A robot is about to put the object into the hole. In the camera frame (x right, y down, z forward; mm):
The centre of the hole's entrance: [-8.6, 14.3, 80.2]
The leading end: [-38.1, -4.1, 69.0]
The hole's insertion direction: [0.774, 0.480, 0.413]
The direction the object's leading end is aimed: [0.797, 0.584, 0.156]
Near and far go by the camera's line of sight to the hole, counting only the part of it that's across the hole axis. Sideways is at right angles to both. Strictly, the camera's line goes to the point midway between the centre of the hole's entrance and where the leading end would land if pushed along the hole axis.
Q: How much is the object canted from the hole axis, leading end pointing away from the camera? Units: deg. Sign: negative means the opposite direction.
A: -14
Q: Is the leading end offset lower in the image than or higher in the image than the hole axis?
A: higher
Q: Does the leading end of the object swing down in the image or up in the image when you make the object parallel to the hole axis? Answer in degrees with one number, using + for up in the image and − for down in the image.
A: 8
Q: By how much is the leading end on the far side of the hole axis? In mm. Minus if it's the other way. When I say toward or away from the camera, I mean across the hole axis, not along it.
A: 4.1
